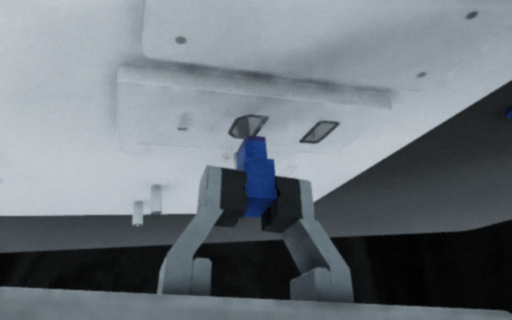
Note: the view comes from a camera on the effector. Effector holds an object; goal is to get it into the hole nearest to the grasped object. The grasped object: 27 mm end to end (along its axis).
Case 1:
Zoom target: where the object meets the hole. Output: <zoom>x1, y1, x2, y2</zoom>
<zoom>160, 50, 360, 250</zoom>
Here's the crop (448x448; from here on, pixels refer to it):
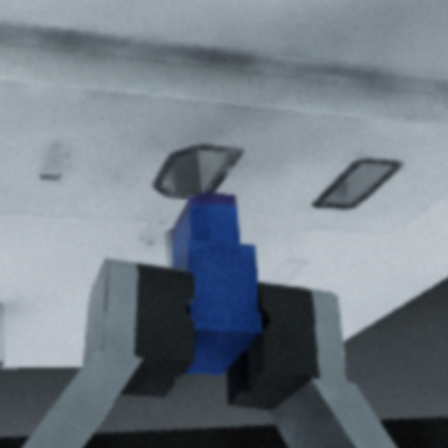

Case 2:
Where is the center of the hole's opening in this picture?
(194, 173)

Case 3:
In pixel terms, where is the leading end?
(200, 216)

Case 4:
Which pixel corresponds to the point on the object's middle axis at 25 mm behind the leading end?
(210, 341)

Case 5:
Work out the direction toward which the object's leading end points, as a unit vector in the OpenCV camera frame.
[-0.08, -0.88, 0.46]

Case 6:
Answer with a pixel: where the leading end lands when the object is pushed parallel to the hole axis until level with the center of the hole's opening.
(194, 155)

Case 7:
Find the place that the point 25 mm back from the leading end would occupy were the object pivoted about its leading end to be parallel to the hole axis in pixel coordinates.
(213, 345)

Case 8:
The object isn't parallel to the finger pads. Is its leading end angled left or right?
Left

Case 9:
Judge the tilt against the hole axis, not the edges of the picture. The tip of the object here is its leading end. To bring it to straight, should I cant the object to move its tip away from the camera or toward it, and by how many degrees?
Tip toward the camera, 6°

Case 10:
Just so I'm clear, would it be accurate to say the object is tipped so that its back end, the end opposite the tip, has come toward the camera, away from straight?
Yes

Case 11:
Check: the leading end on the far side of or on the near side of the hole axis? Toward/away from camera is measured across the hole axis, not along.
Near side

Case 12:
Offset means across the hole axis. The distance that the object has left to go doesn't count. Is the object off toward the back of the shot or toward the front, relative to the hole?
Toward the front

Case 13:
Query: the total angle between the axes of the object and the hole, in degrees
6°
